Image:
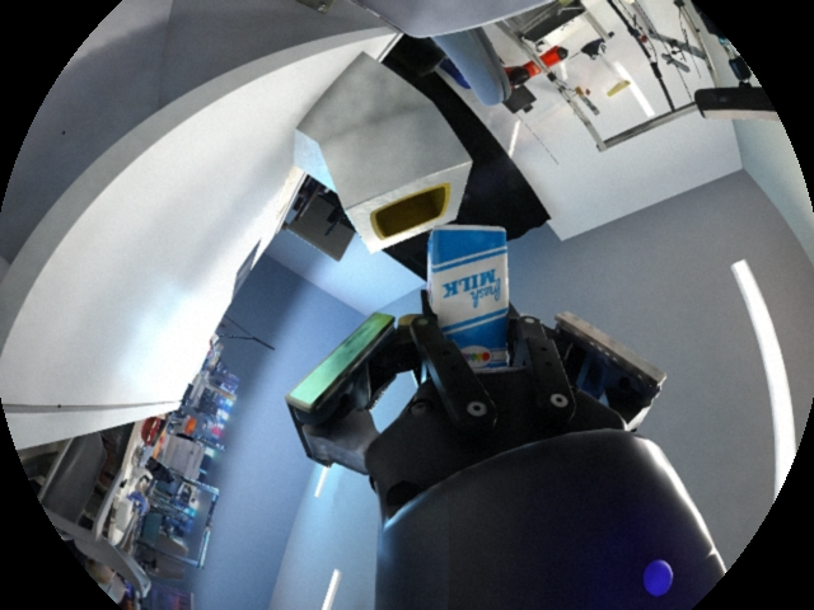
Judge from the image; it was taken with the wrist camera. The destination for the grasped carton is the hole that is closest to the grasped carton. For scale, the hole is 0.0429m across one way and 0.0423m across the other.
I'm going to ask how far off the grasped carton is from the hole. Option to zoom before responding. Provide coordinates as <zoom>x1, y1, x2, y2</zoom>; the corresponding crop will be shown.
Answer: <zoom>320, 120, 580, 380</zoom>
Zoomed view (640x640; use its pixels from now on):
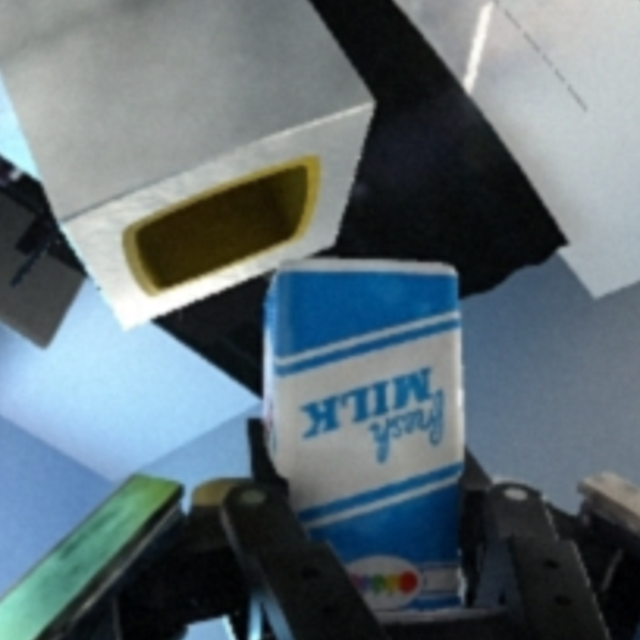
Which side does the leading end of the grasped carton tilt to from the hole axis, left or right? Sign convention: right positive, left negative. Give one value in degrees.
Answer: 24
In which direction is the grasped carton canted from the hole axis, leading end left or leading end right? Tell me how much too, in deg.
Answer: right, 24°
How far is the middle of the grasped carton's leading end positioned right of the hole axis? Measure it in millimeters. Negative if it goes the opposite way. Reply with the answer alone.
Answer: 21.6
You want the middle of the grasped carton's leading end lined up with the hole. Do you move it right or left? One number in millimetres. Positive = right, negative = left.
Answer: -21.6
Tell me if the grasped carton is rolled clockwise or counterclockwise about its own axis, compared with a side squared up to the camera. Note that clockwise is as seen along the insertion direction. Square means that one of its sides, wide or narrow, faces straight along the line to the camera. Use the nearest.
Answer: clockwise
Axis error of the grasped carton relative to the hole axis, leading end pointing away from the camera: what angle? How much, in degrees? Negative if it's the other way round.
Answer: 0
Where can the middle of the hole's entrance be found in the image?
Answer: [224, 232]
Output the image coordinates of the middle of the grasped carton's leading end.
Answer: [352, 281]
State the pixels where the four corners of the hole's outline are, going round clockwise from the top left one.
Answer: [126, 229], [313, 157], [300, 236], [153, 295]
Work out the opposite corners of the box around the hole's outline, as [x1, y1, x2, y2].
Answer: [126, 157, 313, 295]
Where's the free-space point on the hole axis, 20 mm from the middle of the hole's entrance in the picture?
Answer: [259, 305]
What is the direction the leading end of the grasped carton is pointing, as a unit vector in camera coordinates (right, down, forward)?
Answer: [0.00, -1.00, 0.01]
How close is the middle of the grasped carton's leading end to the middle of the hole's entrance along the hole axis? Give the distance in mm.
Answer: 22.8 mm
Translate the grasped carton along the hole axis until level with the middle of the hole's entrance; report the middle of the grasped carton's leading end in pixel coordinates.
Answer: [310, 200]
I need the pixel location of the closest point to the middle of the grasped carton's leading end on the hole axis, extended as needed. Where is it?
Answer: [264, 316]
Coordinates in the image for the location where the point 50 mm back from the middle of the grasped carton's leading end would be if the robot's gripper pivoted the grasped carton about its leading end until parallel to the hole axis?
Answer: [444, 479]
